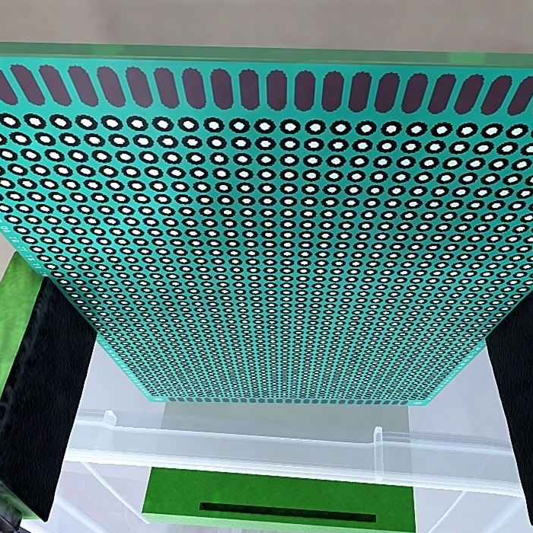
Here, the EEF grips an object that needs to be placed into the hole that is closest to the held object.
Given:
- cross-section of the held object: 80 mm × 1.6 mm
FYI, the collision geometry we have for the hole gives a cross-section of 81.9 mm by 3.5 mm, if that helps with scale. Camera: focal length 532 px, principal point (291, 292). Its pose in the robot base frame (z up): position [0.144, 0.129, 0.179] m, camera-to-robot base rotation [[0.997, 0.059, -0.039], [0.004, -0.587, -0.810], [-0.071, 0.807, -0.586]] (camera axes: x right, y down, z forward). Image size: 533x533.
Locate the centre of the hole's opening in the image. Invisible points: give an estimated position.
(287, 512)
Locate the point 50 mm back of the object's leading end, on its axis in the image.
(291, 340)
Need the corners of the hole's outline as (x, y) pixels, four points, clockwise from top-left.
(200, 502), (376, 514), (376, 522), (199, 509)
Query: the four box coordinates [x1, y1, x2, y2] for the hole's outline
[199, 502, 376, 522]
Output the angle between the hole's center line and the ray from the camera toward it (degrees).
13°
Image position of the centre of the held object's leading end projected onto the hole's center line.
(286, 410)
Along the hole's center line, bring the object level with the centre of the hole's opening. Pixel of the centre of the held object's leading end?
(288, 505)
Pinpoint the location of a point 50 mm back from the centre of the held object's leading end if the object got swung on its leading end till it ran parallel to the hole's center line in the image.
(288, 303)
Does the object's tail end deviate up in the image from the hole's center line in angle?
No
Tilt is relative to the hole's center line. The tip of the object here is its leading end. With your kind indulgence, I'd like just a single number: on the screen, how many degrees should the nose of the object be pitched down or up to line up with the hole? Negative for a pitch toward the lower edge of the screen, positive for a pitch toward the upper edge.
-10°
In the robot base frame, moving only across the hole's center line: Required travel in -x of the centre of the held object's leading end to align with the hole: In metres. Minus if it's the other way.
+0.0004
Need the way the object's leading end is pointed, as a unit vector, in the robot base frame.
[-0.03, -0.98, -0.17]
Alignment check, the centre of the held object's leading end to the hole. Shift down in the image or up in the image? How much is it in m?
Down, 0.0029 m
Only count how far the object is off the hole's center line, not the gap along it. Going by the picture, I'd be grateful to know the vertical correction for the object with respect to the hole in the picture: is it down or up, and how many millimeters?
Down, 2.9 mm
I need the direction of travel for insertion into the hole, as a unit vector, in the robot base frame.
[0.00, -1.00, 0.00]
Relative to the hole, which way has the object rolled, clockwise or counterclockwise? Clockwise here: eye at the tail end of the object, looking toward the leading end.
Counterclockwise
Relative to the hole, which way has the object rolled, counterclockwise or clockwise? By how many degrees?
Counterclockwise, 3°
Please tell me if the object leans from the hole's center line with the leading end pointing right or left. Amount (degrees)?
Left, 1°
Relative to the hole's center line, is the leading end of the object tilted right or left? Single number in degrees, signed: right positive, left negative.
-1
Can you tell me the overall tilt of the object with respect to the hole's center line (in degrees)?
10°
